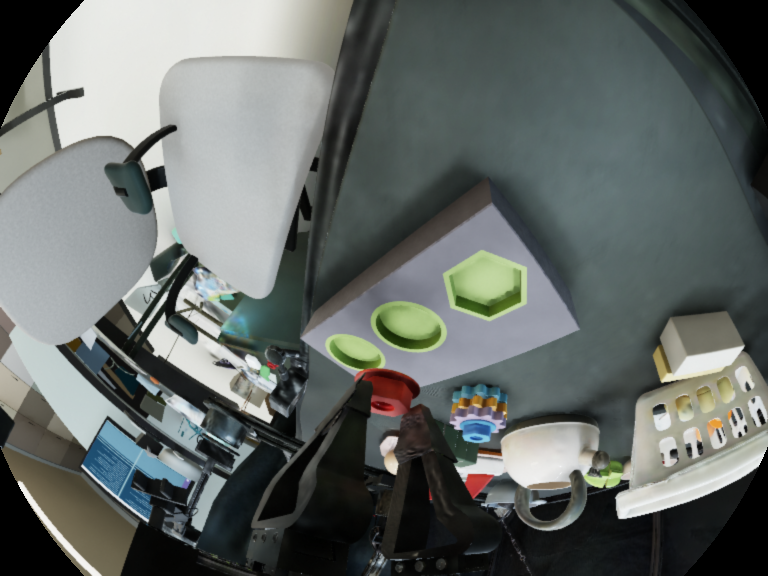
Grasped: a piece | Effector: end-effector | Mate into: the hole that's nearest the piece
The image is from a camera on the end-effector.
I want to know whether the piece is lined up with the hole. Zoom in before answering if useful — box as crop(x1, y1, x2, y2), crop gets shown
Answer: crop(290, 280, 480, 470)
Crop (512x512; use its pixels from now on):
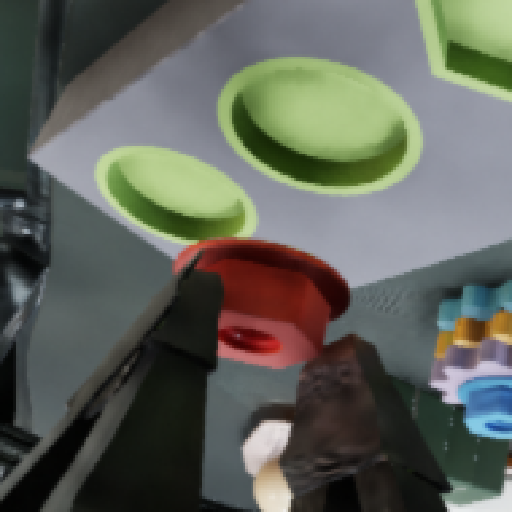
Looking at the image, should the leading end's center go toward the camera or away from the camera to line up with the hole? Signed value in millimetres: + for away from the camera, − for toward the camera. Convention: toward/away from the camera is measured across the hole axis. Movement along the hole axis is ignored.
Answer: -6.5
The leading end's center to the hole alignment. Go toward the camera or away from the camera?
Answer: toward
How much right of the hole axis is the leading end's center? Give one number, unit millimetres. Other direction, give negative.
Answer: -2.4
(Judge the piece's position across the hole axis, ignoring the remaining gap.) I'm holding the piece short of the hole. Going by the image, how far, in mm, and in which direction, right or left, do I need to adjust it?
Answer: 2.4 mm, right
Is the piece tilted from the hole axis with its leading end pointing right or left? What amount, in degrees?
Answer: left, 4°
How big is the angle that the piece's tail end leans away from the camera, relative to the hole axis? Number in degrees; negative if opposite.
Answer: 1
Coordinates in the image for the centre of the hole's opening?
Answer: (317, 132)
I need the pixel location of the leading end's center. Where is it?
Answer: (262, 281)
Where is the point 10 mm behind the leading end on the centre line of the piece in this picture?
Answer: (252, 327)
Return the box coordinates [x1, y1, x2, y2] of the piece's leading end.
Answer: [175, 234, 351, 319]
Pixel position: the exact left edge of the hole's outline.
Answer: (231, 108)
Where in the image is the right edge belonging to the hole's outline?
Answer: (404, 156)
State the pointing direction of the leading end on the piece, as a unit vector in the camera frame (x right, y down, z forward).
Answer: [0.20, -0.68, 0.70]
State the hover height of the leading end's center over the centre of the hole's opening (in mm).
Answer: 34.1 mm
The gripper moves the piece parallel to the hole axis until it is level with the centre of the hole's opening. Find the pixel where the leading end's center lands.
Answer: (302, 147)
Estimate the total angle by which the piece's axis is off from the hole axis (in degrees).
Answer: 4°
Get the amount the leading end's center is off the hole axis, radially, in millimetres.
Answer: 6.9 mm
